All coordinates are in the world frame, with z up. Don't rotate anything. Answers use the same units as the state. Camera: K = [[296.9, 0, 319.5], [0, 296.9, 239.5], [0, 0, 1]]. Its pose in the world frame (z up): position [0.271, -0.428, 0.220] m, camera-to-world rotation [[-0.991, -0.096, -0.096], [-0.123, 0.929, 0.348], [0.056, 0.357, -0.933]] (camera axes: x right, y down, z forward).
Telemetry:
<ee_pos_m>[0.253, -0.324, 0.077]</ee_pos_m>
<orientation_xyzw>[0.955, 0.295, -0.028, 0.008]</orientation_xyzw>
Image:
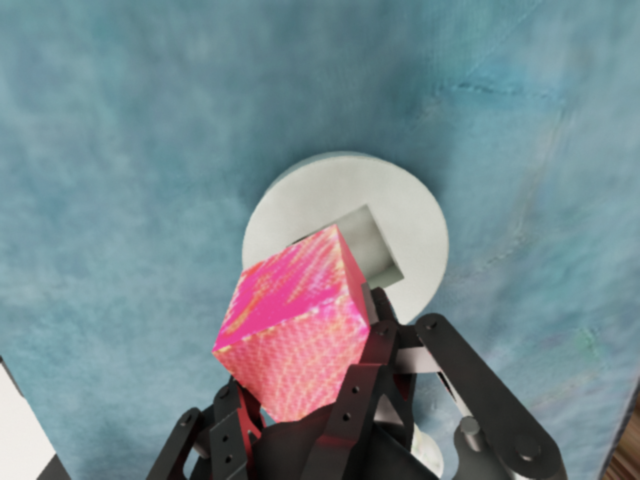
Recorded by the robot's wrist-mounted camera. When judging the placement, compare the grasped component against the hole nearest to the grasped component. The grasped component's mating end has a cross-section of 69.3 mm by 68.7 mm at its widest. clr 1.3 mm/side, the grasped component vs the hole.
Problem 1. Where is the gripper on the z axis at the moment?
0.077

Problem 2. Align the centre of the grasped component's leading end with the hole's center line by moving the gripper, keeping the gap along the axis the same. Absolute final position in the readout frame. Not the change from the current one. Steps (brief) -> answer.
Now at [0.253, -0.324, 0.077]
Move by [-0.027, -0.005, 0.000]
x: 0.253 - 0.027 = 0.226
y: -0.324 - 0.005 = -0.329
z: 0.077 + 0.000 = 0.077
=> [0.226, -0.329, 0.077]

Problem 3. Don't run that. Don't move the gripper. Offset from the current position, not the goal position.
[0.000, 0.000, 0.000]
